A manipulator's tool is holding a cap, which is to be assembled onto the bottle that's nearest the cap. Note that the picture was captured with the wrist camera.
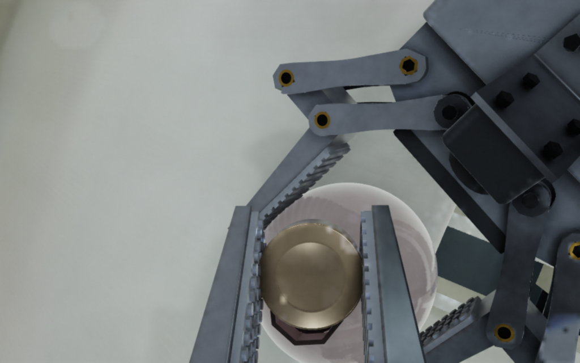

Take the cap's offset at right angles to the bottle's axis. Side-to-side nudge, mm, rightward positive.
-2.9 mm

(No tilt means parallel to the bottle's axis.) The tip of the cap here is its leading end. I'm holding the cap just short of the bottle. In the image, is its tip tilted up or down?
Up

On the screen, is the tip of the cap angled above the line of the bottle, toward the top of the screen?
Yes

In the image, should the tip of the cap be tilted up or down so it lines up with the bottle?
down

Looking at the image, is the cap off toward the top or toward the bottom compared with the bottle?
It's off toward the top of the image.

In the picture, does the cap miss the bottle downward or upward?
It misses upward in the picture.

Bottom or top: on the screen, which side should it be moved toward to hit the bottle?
bottom

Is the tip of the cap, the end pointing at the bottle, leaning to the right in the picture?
No

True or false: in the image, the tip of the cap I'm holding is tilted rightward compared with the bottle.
False

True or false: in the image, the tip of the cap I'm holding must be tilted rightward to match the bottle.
True
